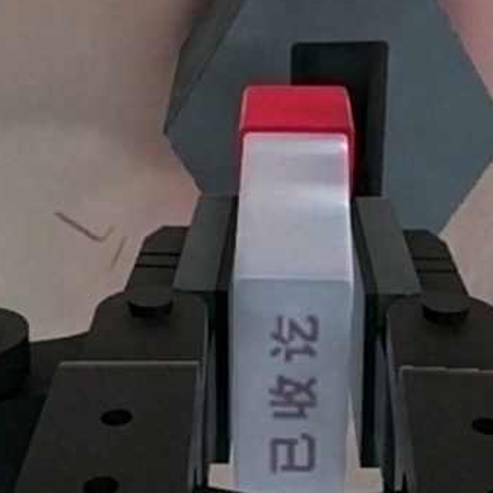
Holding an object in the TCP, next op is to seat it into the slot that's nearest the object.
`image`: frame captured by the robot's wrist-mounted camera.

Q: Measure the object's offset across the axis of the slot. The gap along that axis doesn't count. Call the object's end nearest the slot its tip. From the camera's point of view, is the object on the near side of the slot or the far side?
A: The near side.
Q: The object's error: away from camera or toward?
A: Toward the camera.
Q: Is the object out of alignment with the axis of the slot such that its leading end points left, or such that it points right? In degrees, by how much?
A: Right, 1°
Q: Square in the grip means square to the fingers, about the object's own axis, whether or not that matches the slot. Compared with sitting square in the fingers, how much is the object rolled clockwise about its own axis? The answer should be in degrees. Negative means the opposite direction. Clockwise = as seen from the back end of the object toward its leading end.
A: 1
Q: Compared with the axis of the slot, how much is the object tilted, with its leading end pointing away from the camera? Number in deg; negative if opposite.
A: 4
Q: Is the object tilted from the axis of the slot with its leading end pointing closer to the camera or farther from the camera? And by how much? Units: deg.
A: Farther, 4°
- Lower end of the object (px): [293, 188]
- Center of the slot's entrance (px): [337, 135]
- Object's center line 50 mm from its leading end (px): [293, 342]
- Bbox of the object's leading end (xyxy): [242, 83, 347, 288]
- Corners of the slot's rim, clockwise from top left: [290, 41], [389, 41], [380, 224], [288, 224]
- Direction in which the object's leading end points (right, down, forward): [0.05, -0.28, 0.96]
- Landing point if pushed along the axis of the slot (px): [289, 134]
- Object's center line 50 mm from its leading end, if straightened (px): [306, 364]
